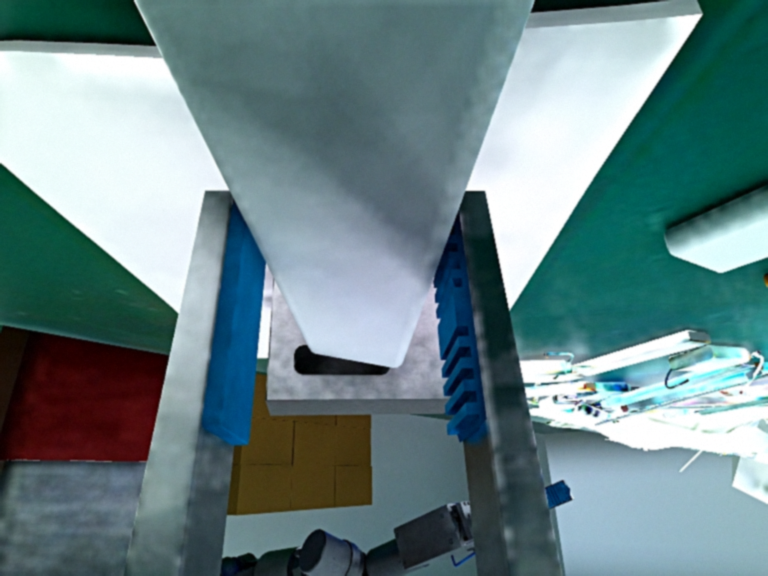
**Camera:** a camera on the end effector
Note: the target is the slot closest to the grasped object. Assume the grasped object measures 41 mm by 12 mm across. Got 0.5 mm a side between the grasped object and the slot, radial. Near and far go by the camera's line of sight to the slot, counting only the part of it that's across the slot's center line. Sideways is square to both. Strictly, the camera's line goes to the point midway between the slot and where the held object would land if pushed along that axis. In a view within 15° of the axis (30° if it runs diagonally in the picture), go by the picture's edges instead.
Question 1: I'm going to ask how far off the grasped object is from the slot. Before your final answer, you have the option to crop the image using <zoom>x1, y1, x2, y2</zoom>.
<zoom>210, 80, 560, 430</zoom>
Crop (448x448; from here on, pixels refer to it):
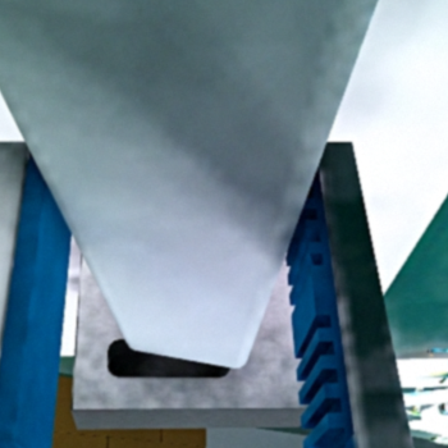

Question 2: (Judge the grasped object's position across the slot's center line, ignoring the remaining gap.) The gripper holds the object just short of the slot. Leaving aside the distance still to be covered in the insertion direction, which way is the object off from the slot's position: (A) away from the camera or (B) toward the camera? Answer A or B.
A
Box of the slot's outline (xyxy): [106, 338, 231, 377]
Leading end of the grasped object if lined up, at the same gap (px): (172, 351)

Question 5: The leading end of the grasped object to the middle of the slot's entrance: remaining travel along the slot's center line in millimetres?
Can't tell exactly when looking along the axis: probably 1 to 22 mm. A side view would settle it.

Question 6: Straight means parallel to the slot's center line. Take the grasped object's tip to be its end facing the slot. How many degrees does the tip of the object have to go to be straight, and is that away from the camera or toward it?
5°, toward the camera

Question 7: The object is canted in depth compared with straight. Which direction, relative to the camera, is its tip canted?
Away from the camera

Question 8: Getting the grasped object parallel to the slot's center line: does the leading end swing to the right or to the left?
Left

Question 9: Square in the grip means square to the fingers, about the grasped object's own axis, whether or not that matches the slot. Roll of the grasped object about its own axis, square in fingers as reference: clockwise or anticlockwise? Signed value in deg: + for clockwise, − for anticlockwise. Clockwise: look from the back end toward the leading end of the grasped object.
12
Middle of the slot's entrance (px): (170, 358)
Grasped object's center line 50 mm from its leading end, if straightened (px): (212, 288)

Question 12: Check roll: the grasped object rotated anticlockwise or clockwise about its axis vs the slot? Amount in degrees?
Clockwise, 12°

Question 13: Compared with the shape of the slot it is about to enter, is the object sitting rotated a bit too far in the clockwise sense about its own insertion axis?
Yes
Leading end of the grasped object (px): (188, 341)

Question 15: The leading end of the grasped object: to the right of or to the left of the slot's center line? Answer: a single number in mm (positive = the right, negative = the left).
3.3
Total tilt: 9°
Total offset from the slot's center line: 6.2 mm
